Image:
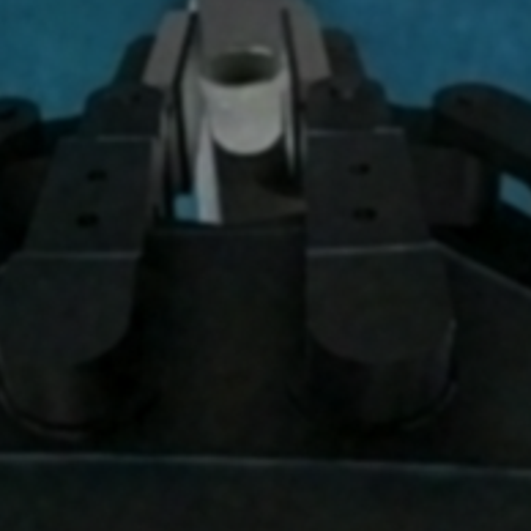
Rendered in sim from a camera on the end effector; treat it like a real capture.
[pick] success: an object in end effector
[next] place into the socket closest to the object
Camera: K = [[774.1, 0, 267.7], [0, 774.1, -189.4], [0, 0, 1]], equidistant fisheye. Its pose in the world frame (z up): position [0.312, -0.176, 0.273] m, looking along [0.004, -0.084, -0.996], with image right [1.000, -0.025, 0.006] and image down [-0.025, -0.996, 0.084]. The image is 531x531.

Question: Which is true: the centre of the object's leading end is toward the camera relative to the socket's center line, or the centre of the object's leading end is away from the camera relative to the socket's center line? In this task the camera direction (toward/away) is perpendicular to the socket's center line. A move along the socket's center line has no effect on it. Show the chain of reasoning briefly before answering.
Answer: Leading end at (247, 136), socket at (300, 171)
Gap along the axis ≈ 4.7 mm
Pushed straight in, it lands at (245, 156)
Its miss has a component of 10.0 px away from the camera
Scale that way ≈ 2.41 px/mm
Offset = 10.0 / 2.41 = 4.1 mm
So: Away

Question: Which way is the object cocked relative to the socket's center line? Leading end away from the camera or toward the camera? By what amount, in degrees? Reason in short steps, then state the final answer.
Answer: If it were straight, the object would be seen about 61° from end-on
It's seen about 56° from end-on
Its back end leans 61 - 56 = 5° toward the camera, so its leading end points away from the camera
So: Away, 5°

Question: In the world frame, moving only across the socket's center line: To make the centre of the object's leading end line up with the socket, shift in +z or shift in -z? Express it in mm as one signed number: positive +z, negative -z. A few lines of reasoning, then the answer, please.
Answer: Move right ≈ 11.4 mm, along [0.99, -0.12, 0.07]
Move away from the camera ≈ -4.1 mm, along [0.07, -0.01, -1.00]
z: 11.4 × 0.07 + -4.1 × -1.0 = 4.9 mm
So: 4.9

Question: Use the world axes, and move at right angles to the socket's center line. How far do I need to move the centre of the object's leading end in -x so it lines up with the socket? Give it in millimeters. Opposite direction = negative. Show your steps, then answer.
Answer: Move right ≈ 11.4 mm, along [0.99, -0.12, 0.07]
Move away from the camera ≈ -4.1 mm, along [0.07, -0.01, -1.00]
x: 11.4 × 0.99 + -4.1 × 0.07 = 11.0 mm
So: -11.0

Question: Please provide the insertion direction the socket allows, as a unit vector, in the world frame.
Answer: [-0.12, -0.99, 0.00]

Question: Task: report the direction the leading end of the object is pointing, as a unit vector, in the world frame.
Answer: [0.03, -1.00, -0.09]

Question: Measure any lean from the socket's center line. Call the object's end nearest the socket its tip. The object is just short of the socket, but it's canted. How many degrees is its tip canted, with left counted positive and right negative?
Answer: -8°

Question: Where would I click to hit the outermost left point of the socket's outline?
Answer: (248, 166)

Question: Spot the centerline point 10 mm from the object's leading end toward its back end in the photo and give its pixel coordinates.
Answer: (244, 96)

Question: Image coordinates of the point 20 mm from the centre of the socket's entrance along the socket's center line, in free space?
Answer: (311, 85)

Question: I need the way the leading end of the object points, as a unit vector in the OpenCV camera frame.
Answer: [0.06, 0.98, 0.17]

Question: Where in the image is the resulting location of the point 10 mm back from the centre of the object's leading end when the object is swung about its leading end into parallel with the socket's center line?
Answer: (251, 94)
